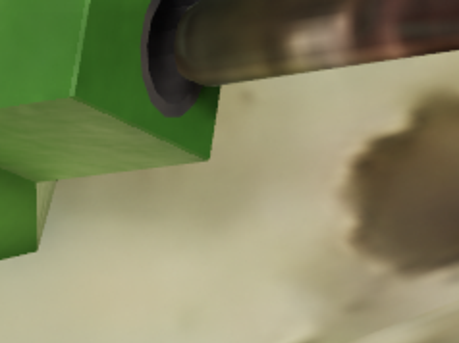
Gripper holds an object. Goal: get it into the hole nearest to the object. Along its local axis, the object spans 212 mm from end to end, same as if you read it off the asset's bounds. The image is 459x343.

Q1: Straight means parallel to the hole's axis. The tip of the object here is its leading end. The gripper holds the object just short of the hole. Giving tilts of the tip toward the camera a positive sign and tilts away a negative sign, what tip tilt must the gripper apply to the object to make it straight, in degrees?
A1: -6°
